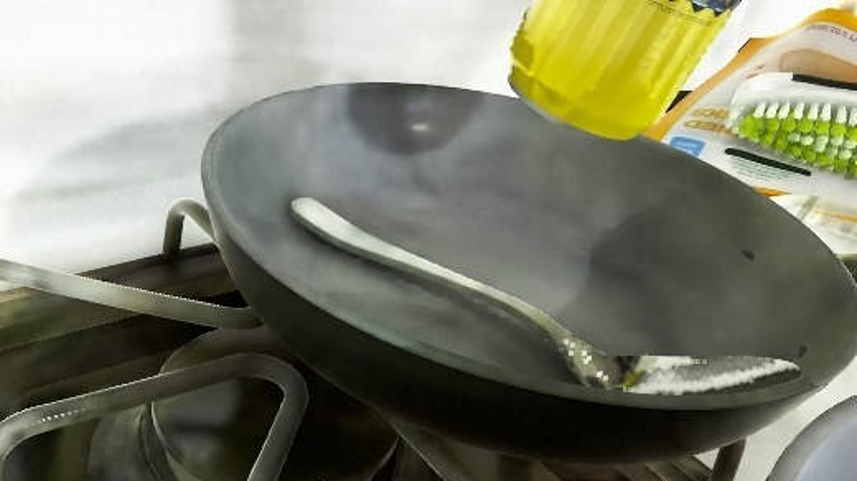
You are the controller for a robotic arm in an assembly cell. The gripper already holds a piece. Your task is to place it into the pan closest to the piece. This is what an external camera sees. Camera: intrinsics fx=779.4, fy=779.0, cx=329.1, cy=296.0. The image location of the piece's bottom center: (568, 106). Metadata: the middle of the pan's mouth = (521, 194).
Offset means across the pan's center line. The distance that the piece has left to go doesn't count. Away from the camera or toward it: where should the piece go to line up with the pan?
Toward it
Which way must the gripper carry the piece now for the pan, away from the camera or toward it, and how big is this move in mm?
Toward the camera, 33.6 mm.
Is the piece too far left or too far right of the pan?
right
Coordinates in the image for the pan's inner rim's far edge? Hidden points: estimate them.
(551, 107)
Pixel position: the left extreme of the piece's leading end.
(506, 74)
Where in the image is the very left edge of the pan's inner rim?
(243, 119)
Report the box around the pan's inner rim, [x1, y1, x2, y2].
[214, 86, 850, 396]
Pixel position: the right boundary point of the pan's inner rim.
(846, 282)
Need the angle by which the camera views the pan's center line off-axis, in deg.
67°
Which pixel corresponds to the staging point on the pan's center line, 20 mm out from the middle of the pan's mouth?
(538, 137)
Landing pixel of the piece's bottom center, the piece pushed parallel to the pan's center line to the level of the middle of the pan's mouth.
(549, 163)
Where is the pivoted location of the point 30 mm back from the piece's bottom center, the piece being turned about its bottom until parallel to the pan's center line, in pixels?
(596, 17)
